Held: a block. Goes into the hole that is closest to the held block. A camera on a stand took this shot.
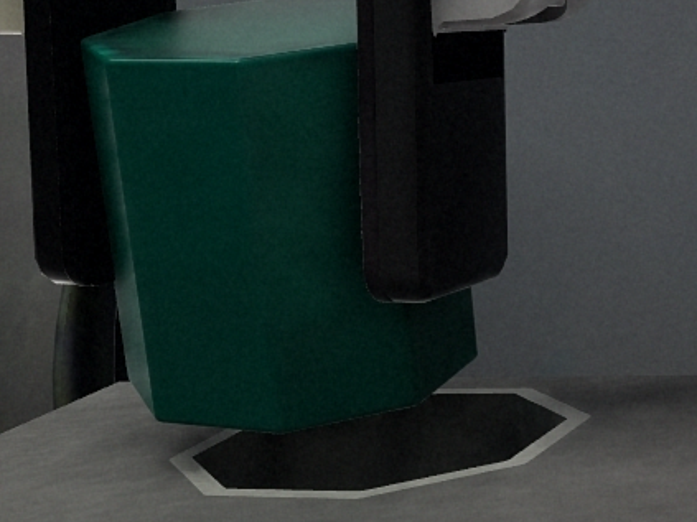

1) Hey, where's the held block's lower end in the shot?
(301, 369)
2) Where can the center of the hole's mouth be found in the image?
(378, 438)
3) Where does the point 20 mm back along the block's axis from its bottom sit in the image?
(283, 199)
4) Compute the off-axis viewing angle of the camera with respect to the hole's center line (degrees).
76
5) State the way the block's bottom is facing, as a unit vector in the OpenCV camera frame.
[0.10, 0.96, 0.27]
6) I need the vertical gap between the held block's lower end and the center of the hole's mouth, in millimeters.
7.2
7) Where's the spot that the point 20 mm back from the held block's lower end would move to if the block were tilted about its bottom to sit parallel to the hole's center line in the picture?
(278, 195)
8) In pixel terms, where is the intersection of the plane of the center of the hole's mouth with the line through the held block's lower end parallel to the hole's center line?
(310, 431)
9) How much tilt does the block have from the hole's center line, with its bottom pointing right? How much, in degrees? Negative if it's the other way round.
-1
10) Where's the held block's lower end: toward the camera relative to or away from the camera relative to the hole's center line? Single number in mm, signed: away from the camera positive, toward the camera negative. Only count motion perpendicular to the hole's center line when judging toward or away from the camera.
7.3
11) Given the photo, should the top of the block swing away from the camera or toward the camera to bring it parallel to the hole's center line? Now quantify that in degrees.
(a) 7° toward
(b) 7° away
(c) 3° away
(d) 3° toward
b
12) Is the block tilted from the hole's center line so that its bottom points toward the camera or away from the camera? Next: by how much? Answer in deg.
7° away
